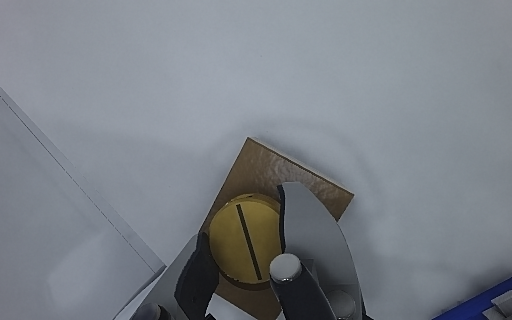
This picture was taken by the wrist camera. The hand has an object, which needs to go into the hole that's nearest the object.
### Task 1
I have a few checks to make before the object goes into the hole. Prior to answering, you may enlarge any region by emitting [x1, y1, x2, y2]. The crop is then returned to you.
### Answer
[140, 110, 350, 320]
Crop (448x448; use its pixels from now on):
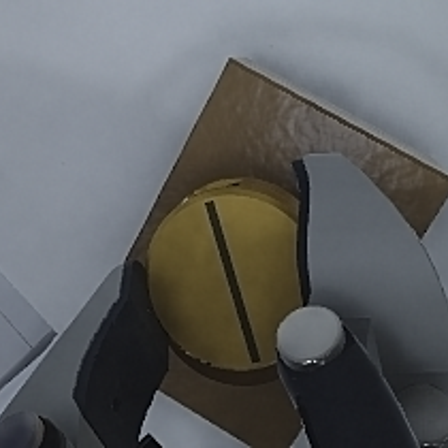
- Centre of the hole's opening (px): [236, 305]
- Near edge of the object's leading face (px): [269, 181]
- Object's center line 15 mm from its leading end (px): [233, 280]
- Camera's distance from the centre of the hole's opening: 14.2 cm
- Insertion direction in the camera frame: [0.15, -0.10, 0.98]
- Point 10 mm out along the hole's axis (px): [229, 326]
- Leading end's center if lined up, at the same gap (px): [230, 323]
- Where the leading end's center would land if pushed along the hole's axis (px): [247, 243]
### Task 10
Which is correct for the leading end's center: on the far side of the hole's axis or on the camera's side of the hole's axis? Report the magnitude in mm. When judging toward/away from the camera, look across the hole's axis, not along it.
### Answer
Camera's side, 17.7 mm
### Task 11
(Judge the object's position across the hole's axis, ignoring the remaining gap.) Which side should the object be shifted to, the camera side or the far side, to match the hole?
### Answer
The far side, 17.7 mm.
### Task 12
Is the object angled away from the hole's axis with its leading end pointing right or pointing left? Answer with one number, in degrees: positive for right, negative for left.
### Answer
0
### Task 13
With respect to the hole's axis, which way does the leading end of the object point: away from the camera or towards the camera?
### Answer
Away
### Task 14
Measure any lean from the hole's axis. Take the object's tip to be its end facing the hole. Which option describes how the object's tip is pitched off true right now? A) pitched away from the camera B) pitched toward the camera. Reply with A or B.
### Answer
A
